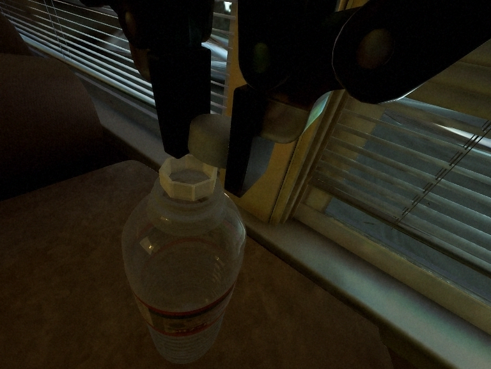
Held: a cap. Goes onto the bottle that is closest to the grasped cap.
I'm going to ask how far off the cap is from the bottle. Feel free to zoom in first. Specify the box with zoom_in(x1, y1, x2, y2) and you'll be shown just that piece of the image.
zoom_in(110, 80, 310, 280)
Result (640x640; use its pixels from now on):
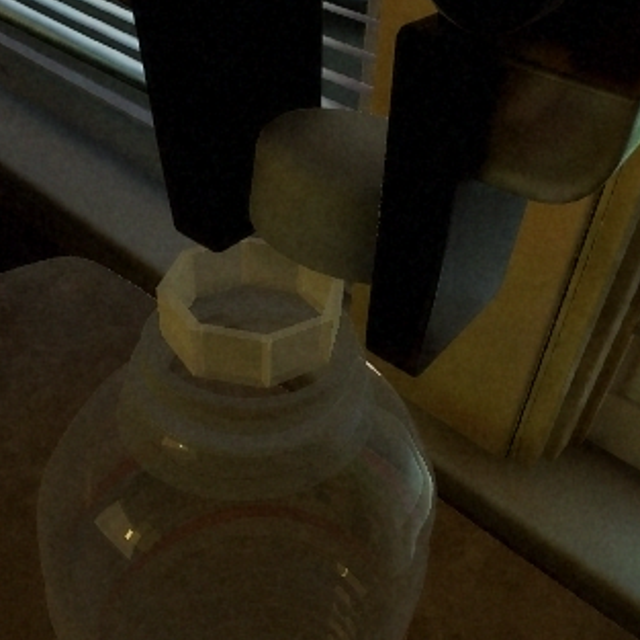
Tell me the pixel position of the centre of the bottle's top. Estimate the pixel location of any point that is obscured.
(255, 283)
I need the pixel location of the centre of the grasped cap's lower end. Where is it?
(359, 226)
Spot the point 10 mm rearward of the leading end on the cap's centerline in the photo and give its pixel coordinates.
(373, 154)
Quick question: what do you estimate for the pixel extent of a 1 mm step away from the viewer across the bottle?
4.6
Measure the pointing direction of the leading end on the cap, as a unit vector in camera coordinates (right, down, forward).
[-0.25, 0.78, 0.58]
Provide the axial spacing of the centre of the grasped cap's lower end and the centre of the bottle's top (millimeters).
6.1
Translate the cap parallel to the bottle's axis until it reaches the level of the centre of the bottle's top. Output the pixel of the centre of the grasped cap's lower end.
(354, 264)
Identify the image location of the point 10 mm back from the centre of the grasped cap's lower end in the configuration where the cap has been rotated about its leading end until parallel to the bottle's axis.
(368, 154)
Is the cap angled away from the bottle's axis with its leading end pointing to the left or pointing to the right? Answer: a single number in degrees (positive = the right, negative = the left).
-3.9
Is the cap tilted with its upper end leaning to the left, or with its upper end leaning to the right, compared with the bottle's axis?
right
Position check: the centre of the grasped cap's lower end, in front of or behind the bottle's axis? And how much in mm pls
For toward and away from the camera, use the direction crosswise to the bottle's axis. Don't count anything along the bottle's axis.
6.4 mm behind
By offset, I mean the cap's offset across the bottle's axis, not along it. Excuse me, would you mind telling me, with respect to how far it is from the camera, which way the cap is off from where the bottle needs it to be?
Too far from the camera
